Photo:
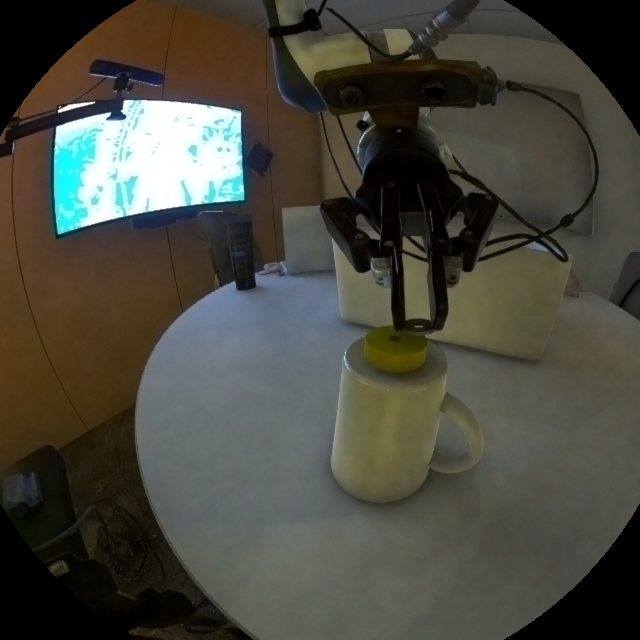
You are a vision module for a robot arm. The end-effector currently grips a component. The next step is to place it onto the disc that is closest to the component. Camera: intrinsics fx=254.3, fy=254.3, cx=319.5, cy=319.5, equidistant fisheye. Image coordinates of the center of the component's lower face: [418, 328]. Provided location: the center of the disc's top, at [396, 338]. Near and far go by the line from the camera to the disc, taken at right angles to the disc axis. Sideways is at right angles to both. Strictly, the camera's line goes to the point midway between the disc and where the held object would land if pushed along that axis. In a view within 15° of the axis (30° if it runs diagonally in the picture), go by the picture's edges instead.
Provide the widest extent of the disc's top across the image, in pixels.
63 px
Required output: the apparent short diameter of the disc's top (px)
29 px
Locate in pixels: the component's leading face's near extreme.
[418, 335]
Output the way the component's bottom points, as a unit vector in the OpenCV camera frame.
[0.12, 0.93, 0.35]
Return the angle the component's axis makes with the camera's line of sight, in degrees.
67°
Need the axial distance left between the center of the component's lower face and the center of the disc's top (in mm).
8.3 mm
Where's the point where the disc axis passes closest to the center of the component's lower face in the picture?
[397, 325]
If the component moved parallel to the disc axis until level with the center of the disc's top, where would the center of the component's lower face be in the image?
[416, 341]
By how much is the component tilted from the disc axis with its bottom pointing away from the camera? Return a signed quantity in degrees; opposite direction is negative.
-1
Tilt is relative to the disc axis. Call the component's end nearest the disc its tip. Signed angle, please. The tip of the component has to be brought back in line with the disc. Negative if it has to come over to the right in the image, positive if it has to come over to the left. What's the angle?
5°
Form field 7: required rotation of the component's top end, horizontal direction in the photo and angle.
Right, 5°
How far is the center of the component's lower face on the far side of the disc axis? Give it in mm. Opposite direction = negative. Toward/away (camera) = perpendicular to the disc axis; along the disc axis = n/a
-1.5
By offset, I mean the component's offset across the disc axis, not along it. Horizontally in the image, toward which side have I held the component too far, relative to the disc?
The right.
